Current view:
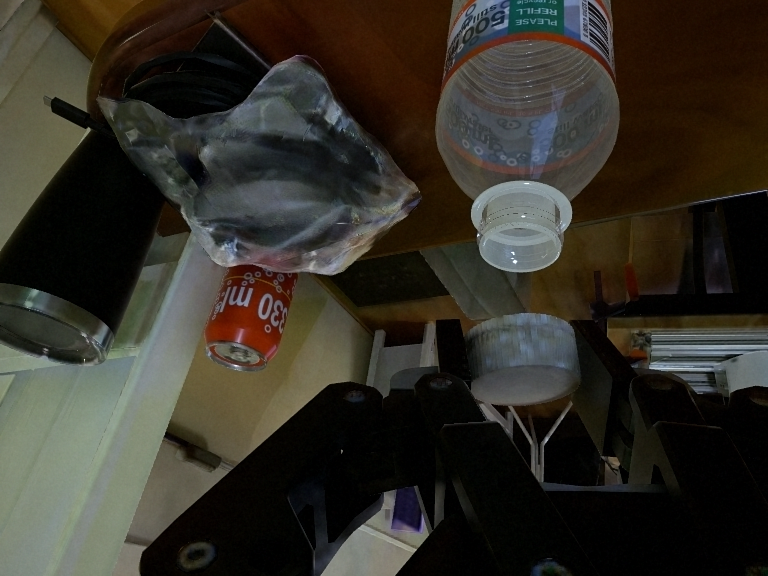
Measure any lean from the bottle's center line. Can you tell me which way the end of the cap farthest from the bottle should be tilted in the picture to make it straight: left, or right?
Left

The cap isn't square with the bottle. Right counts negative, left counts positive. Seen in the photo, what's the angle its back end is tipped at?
-9°

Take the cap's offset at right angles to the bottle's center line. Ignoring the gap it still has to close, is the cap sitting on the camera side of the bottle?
Yes
